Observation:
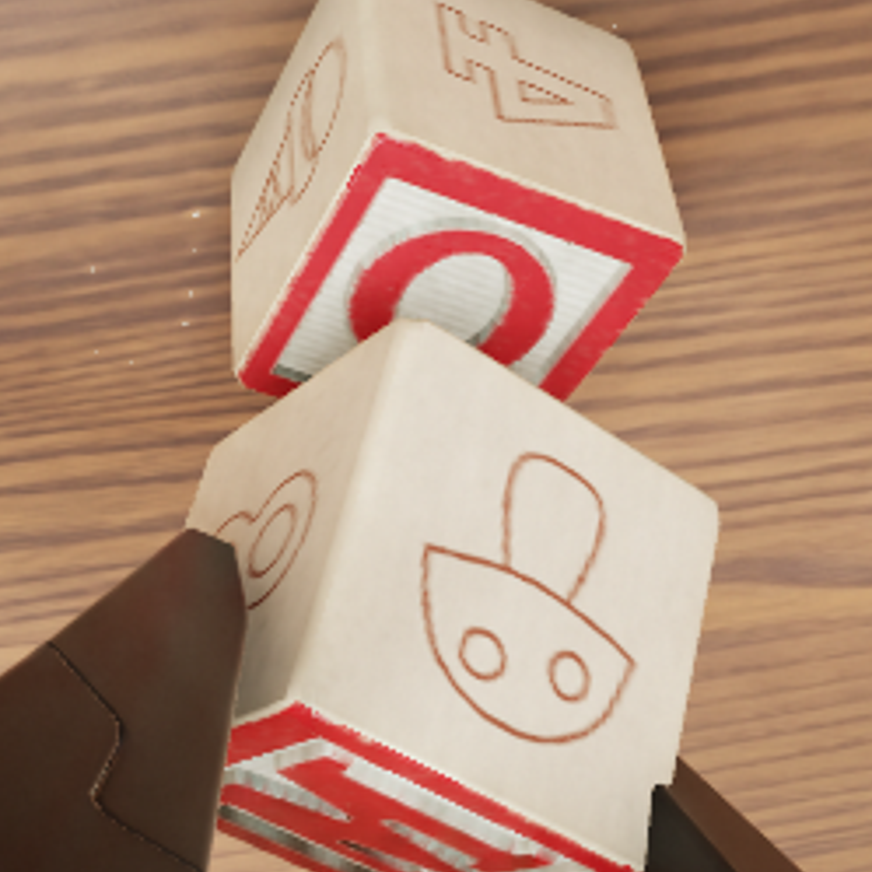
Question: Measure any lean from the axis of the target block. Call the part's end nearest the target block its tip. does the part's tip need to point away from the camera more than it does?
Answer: yes
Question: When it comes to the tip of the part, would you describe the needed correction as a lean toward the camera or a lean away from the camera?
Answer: Away
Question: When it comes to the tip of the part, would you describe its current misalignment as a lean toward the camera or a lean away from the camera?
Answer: Toward
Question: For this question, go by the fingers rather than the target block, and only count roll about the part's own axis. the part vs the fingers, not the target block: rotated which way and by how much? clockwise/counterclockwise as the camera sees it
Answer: clockwise, 10°
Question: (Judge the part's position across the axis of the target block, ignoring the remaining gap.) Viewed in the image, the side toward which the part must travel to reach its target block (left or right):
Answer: Right
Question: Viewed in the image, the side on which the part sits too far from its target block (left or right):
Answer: Left
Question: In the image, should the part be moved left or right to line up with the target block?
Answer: Right
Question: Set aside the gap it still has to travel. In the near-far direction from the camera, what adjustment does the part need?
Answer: Move it farther from the camera.
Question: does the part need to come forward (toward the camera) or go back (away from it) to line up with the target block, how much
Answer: back, 2.2 mm
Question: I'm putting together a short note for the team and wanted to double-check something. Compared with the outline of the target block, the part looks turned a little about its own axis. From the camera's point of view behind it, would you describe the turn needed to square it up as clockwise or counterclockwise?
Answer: Counterclockwise
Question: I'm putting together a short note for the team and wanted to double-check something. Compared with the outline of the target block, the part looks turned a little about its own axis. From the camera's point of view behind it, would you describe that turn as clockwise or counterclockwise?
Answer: Clockwise
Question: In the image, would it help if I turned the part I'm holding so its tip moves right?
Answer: No
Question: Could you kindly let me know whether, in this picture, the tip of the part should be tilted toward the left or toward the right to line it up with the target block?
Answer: The tip should be tilted toward the left.
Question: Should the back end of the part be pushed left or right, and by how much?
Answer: Right, 19°
